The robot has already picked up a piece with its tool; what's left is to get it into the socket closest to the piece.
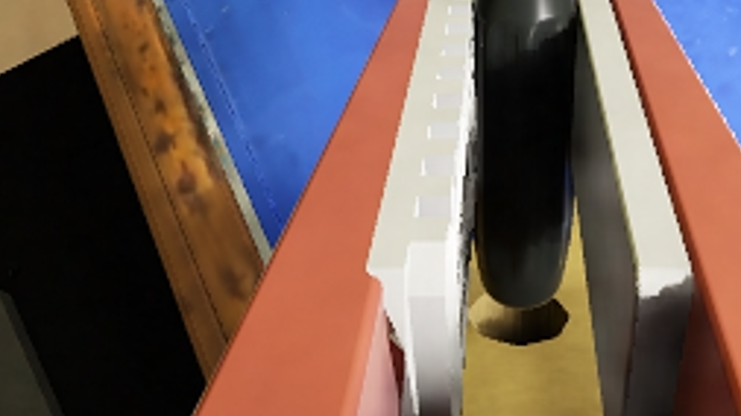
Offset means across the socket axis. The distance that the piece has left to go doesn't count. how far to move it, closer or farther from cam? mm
farther, 2.6 mm
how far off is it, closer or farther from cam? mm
closer, 2.6 mm
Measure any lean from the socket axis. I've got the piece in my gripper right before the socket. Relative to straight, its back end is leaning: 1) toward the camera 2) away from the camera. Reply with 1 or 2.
1
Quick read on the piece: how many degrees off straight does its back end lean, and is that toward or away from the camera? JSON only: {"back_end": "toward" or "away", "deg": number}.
{"back_end": "toward", "deg": 14}
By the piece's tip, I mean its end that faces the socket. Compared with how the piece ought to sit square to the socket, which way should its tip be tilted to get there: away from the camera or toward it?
Toward it
